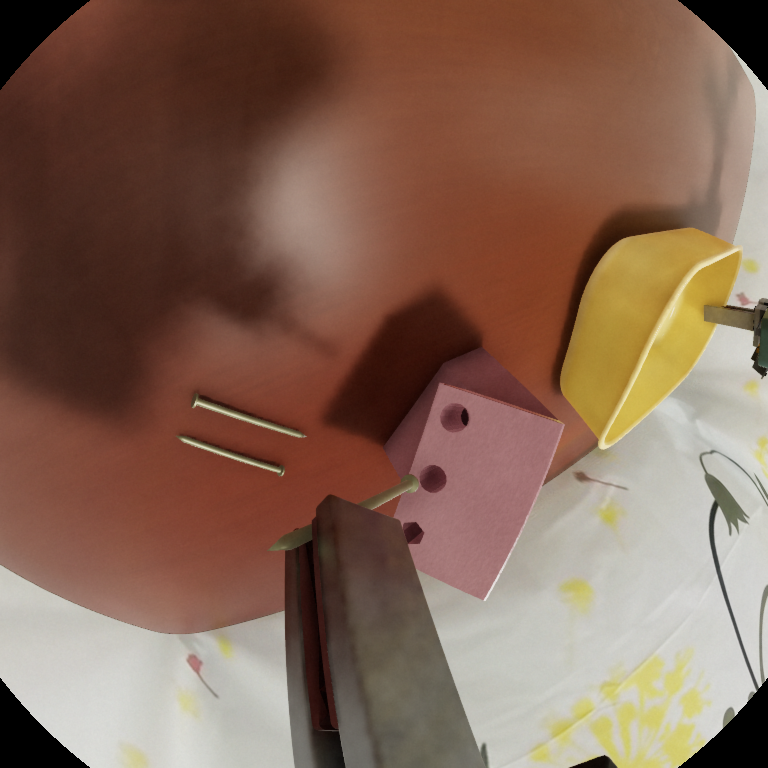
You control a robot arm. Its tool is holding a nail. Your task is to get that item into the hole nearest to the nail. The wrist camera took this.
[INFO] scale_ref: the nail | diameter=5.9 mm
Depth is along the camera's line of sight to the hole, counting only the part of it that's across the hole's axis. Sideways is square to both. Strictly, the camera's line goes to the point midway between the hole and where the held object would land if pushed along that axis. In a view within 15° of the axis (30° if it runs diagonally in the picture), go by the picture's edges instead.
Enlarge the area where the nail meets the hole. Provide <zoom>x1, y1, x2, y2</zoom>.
<zoom>360, 440, 460, 540</zoom>
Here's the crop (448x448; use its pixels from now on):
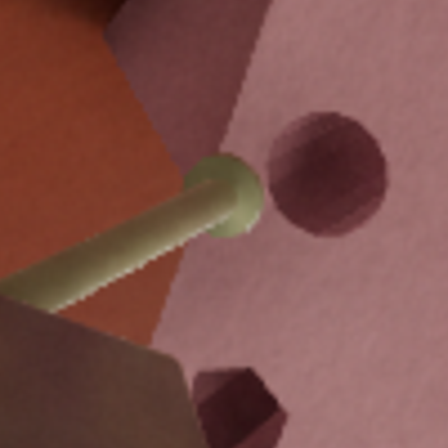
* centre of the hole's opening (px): (326, 174)
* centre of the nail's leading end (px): (225, 194)
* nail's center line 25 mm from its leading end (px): (48, 285)
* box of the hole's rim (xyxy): [266, 112, 387, 236]
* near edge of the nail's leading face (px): (259, 176)
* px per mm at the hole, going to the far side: 11.9
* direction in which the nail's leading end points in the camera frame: [0.46, 0.06, 0.88]
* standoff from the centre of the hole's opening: 14 mm
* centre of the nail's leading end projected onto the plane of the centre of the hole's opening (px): (292, 161)
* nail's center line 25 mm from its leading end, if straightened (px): (49, 276)
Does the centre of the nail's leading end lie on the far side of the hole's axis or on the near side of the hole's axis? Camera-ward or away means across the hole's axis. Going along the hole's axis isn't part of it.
far side
